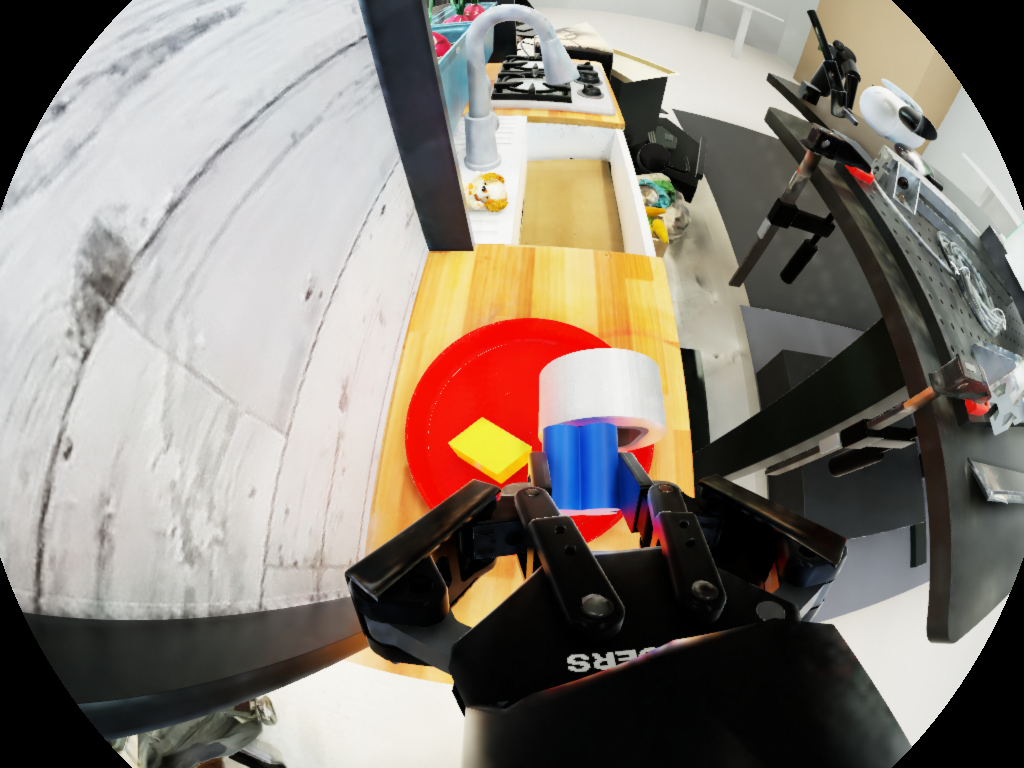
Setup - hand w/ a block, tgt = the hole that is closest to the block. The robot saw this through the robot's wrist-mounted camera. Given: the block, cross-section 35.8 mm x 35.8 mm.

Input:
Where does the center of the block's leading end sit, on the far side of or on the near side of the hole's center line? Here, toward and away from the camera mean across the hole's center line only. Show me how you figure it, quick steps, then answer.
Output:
Leading end at (580, 434), hole at (602, 438)
Gap along the axis ≈ 4.8 mm
Pushed straight in, it lands at (580, 425)
Its miss has a component of 13.9 px to the near side
Scale that way ≈ 0.54 px/mm
Offset = 13.9 / 0.54 = 25.7 mm
=> Near side
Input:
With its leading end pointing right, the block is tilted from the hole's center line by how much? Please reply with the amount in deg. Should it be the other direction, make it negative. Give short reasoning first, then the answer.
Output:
Leading end at (580, 434)
30 mm back along its center line: (581, 494)
If it were straight, that would be at (580, 494)
The difference has a component of 0.3 px right
At about 2.09 px/mm, that's 0.3 / 2.09 = 0.1 mm
Its rear end leans asin(0.1 / 30) = 0° that way
=> 0
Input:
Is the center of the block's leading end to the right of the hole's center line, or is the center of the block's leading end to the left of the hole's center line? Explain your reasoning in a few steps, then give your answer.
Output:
Leading end at (580, 434), hole at (602, 438)
Gap along the axis ≈ 4.8 mm
Pushed straight in, it lands at (580, 425)
Its miss has a component of 22.2 px left
Scale that way ≈ 1.86 px/mm
Offset = 22.2 / 1.86 = 11.9 mm
=> Left
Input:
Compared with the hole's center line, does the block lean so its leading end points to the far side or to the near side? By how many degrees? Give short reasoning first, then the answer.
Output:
If it were straight, the block would be seen about 73° from end-on
It's seen about 73° from end-on
Its rear end leans 73 - 73 = 0°
=> 0 deg
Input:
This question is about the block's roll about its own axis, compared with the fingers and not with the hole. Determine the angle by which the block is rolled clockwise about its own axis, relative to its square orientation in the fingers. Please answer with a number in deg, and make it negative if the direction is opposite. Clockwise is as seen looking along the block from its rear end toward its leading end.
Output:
-11
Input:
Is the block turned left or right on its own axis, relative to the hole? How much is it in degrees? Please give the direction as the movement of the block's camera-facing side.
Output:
Left, 11 deg
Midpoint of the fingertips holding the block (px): (579, 469)
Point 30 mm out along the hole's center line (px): (604, 491)
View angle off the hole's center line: 74 deg
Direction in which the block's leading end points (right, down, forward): [0.04, -0.91, 0.42]
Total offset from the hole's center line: 28.3 mm
